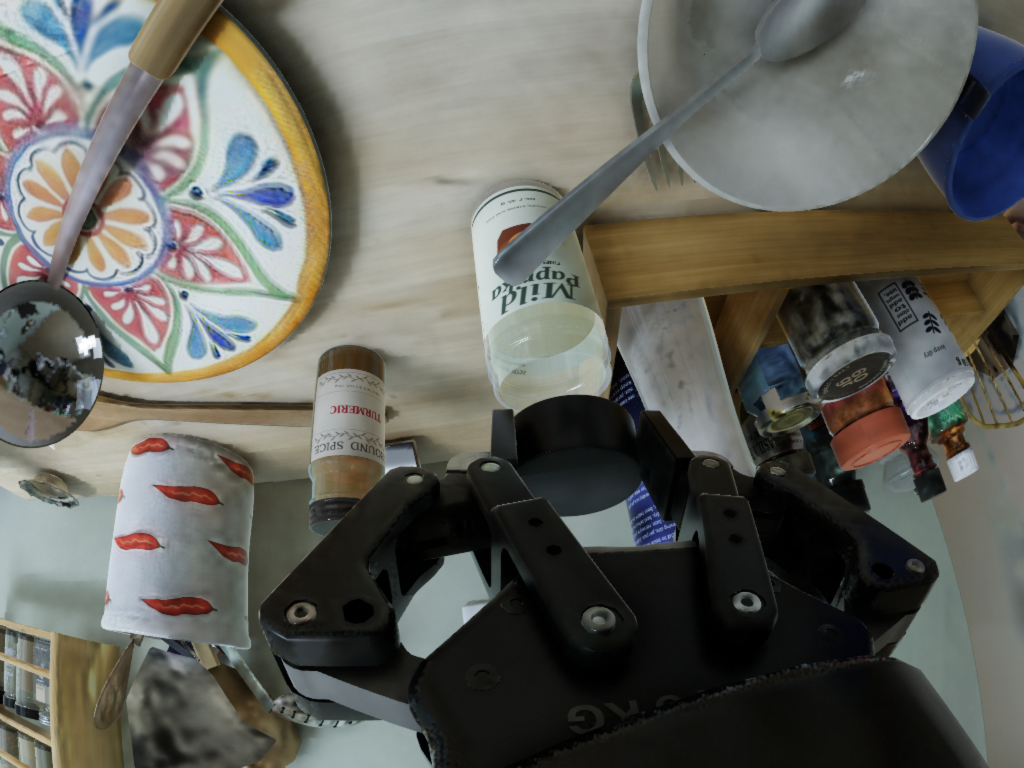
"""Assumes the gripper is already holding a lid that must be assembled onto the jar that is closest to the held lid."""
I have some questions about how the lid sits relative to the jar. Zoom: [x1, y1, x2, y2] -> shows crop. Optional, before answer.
[450, 300, 660, 510]
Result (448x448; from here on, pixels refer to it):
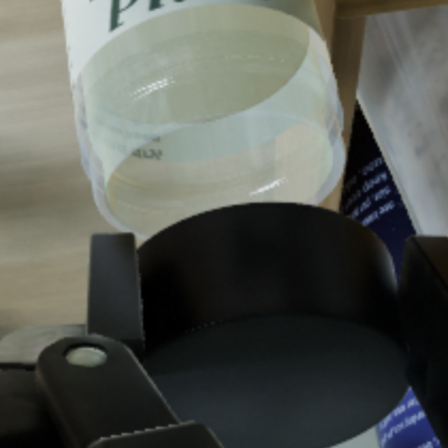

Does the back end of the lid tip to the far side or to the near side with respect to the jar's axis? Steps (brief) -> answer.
If it were straight, the lid would be seen about 66° from end-on
It's seen about 55° from end-on
Its back end leans 66 - 55 = 11° to the near side, so its leading end points to the far side
Answer: near side

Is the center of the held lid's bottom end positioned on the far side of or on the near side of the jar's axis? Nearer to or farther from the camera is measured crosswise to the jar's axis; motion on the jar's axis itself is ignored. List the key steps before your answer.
Leading end at (254, 292), jar at (221, 184)
Gap along the axis ≈ 15.7 mm
Pushed straight on, it lands at (239, 214)
Its miss has a component of 32.9 px to the far side
Scale that way ≈ 2.78 px/mm
Offset = 32.9 / 2.78 = 11.8 mm
Answer: far side

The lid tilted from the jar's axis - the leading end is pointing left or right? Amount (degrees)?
right, 4°

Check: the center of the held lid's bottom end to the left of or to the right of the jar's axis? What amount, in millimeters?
right, 2.0 mm

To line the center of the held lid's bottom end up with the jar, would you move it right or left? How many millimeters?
left, 2.0 mm
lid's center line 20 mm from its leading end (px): (265, 392)
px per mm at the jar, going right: 5.9
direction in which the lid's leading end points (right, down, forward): [-0.02, -0.74, 0.67]
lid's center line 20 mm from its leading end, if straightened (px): (275, 400)
